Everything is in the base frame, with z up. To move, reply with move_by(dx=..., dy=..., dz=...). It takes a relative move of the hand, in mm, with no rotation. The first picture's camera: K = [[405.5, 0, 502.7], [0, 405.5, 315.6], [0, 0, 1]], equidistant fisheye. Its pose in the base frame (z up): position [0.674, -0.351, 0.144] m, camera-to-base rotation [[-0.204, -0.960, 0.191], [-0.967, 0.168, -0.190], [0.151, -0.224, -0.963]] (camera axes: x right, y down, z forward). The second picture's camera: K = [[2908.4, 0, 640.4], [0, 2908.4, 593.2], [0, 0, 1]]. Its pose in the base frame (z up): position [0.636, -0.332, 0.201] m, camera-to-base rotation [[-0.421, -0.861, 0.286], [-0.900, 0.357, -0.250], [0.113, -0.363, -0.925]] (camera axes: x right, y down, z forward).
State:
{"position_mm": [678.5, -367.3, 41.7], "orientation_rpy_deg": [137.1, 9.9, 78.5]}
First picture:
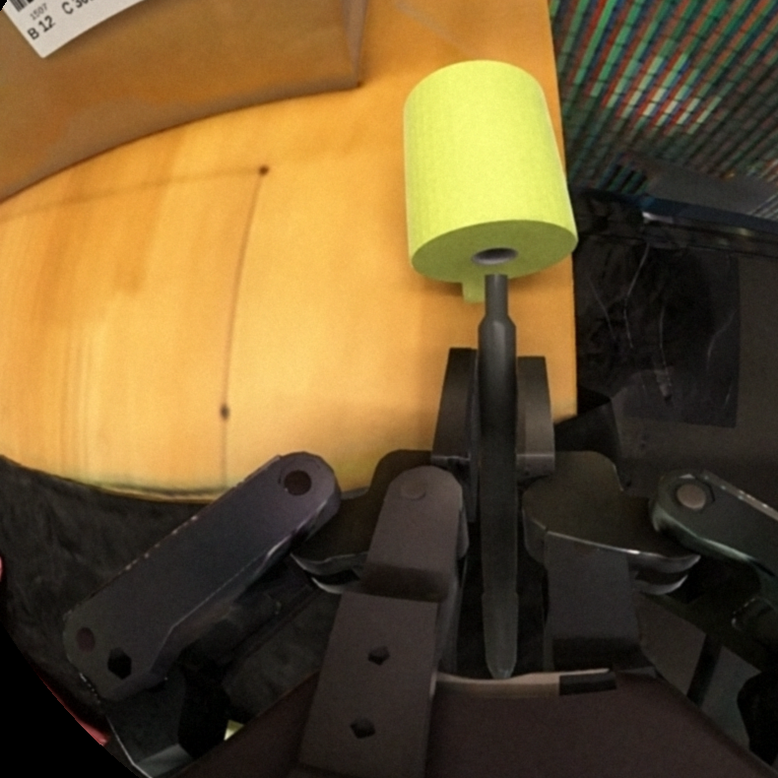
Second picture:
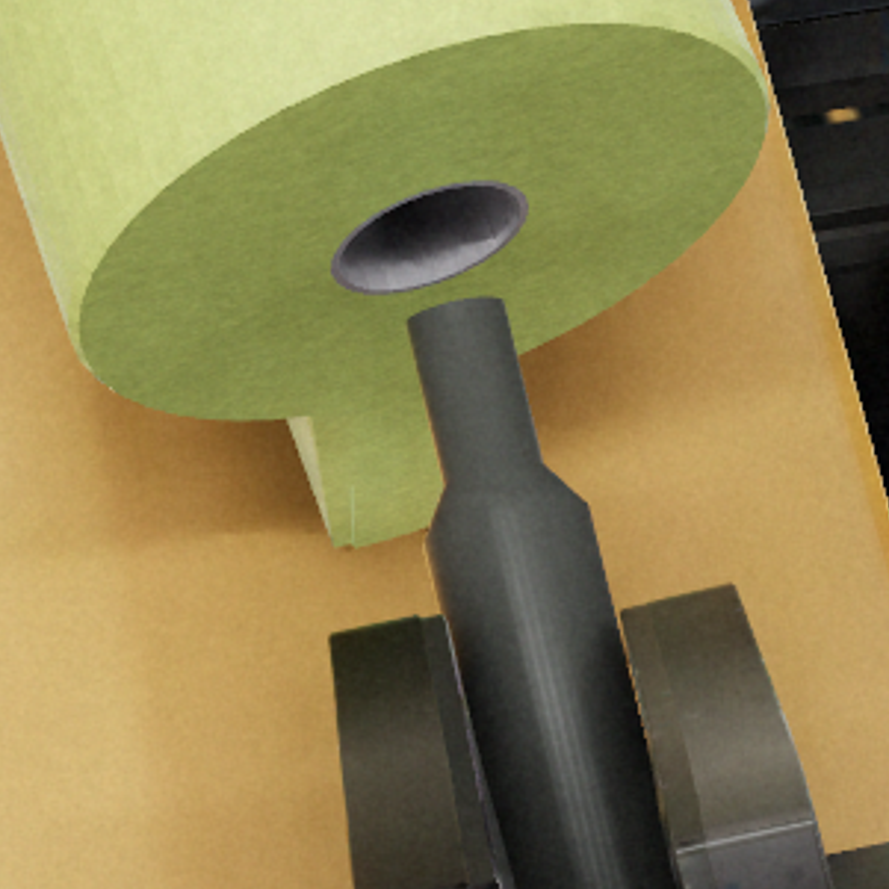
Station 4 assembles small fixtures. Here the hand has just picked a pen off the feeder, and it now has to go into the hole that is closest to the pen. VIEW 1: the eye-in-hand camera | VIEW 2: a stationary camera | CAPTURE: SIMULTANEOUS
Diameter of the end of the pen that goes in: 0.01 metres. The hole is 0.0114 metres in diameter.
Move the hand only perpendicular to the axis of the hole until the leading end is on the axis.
move_by(dx=0.0, dy=-0.4, dz=-0.6)

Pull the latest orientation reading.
[137.1, 9.9, 78.5]
